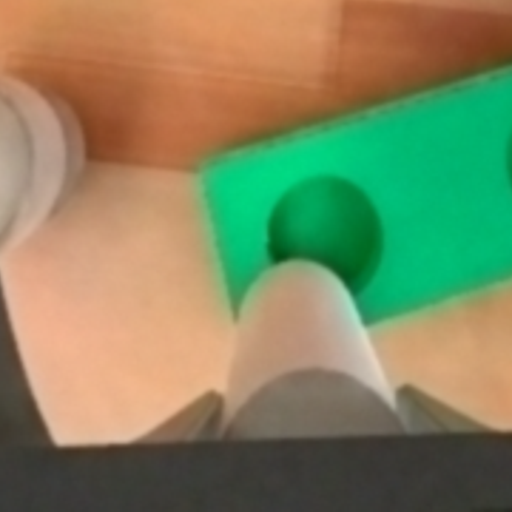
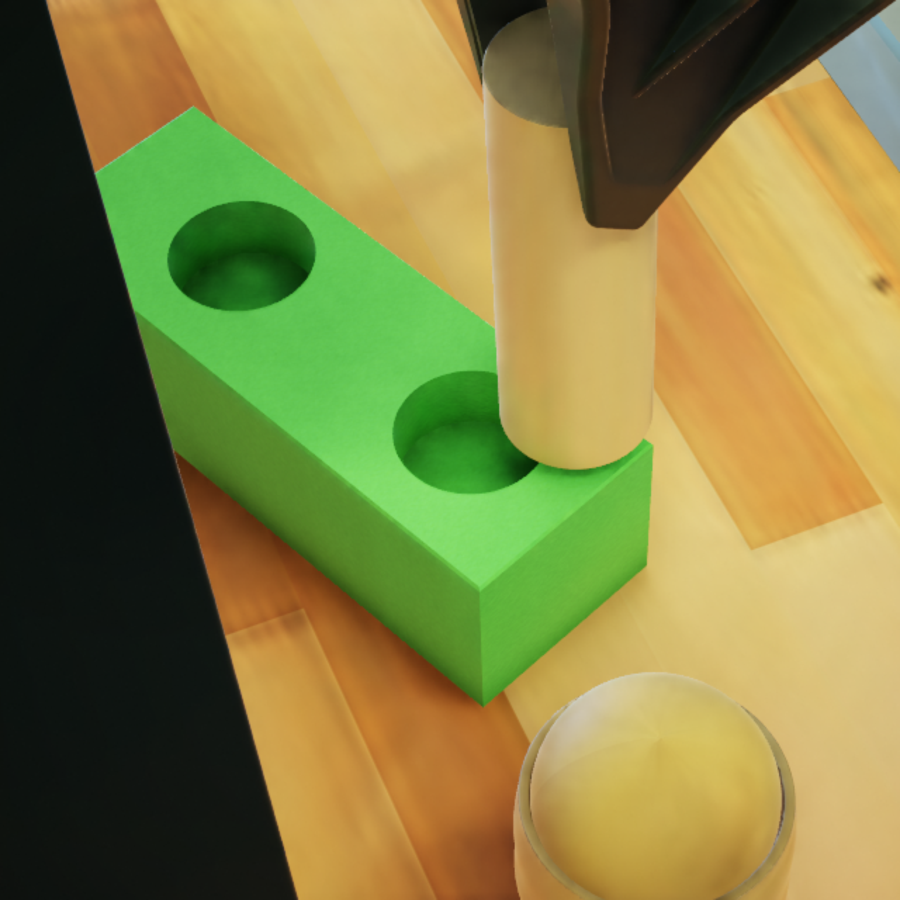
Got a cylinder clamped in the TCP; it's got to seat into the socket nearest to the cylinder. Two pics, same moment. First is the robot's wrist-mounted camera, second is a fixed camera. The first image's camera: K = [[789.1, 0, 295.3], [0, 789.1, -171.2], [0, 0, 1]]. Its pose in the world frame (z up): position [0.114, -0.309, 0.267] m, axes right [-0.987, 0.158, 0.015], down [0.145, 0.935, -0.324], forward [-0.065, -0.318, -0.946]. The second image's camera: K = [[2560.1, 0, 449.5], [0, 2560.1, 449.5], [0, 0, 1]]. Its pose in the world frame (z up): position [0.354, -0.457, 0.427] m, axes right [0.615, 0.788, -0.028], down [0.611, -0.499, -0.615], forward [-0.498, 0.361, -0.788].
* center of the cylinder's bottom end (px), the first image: [297, 327]
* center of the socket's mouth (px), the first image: [324, 238]
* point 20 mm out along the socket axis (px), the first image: [329, 252]
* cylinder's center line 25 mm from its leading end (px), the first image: [300, 356]
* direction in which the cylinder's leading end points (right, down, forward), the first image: [-0.03, 0.34, 0.94]
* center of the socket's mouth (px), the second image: [471, 431]
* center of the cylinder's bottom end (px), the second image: [576, 408]
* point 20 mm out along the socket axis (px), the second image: [468, 364]
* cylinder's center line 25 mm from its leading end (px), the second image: [575, 323]
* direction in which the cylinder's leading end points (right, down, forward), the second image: [0.05, 0.62, 0.79]
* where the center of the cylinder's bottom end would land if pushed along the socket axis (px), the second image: [576, 416]
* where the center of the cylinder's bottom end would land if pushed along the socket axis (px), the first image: [297, 324]

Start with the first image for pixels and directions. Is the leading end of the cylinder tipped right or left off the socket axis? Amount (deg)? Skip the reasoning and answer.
0.6° left

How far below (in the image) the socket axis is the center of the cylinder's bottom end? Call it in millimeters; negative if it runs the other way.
+19

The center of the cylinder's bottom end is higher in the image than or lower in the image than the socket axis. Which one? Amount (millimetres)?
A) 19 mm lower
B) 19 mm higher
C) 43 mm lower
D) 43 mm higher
A

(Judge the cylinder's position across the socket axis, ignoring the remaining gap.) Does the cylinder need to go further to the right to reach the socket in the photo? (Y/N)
Y

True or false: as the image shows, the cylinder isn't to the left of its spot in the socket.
False

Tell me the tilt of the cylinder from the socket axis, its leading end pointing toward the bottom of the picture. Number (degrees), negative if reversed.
+0.9

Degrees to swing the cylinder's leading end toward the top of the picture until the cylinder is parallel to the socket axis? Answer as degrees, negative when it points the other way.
+0.9

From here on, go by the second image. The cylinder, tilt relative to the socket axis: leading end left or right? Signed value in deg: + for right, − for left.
+1.1

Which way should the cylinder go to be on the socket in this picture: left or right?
left

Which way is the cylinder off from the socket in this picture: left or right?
right
